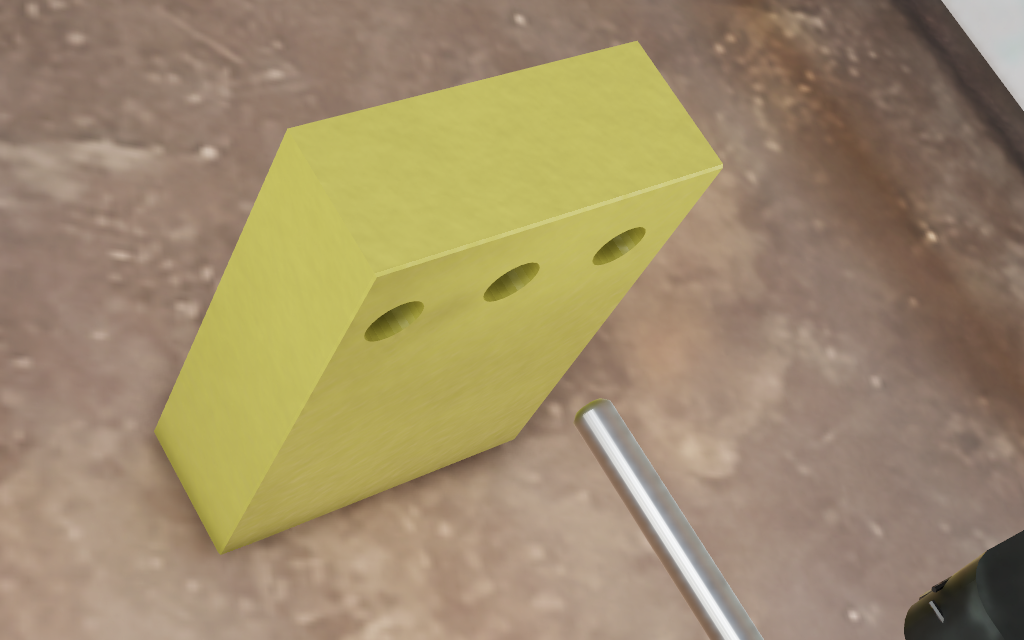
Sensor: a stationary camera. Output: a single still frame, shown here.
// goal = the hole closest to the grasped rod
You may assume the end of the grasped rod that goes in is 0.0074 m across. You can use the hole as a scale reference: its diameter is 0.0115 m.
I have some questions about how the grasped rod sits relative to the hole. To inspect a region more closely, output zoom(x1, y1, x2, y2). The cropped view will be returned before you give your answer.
zoom(410, 210, 770, 570)
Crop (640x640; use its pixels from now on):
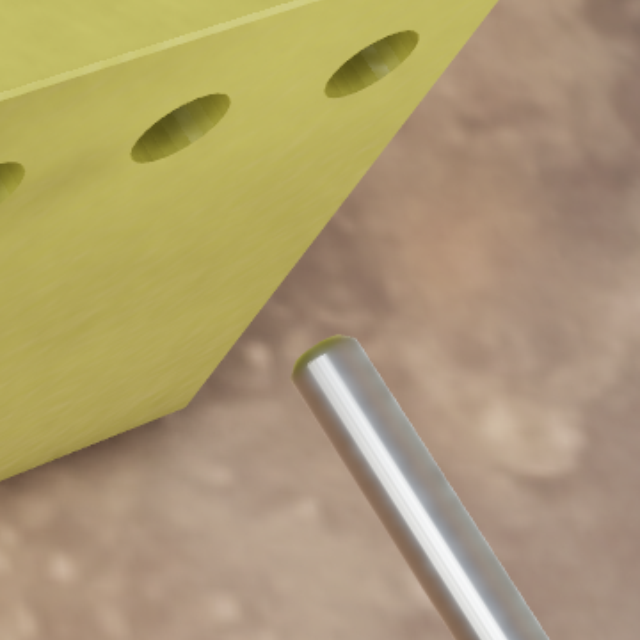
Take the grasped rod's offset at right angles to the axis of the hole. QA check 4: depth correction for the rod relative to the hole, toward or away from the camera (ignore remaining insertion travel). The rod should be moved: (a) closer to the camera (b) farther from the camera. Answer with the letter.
b
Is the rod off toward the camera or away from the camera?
toward the camera
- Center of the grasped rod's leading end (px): (318, 351)
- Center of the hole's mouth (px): (180, 128)
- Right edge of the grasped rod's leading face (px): (350, 330)
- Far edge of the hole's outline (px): (190, 144)
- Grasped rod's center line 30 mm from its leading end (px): (488, 617)
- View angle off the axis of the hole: 71°
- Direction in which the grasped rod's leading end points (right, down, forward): [-0.51, -0.81, 0.30]
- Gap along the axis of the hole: 28 mm
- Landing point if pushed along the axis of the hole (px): (170, 116)
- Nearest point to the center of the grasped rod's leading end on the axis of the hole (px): (326, 359)
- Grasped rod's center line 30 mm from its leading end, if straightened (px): (486, 617)
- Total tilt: 1°
